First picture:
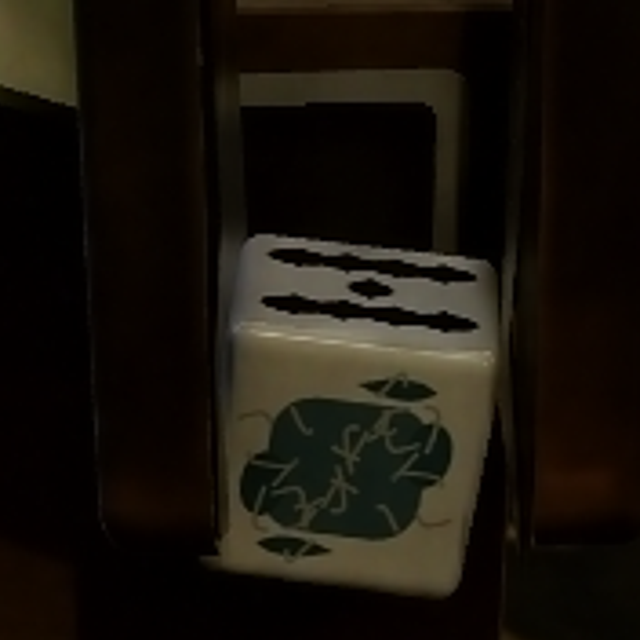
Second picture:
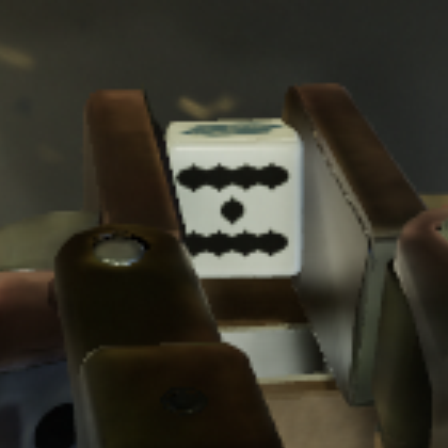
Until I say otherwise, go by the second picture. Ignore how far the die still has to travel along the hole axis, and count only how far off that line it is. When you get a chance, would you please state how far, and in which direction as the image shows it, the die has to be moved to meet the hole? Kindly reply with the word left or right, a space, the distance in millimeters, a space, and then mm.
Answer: right 4.5 mm

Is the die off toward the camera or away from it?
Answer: away

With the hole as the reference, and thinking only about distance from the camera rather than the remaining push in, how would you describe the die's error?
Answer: Further from the camera than the target

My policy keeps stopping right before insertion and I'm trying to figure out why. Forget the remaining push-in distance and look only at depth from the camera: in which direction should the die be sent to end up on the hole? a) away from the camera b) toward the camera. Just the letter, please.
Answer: b
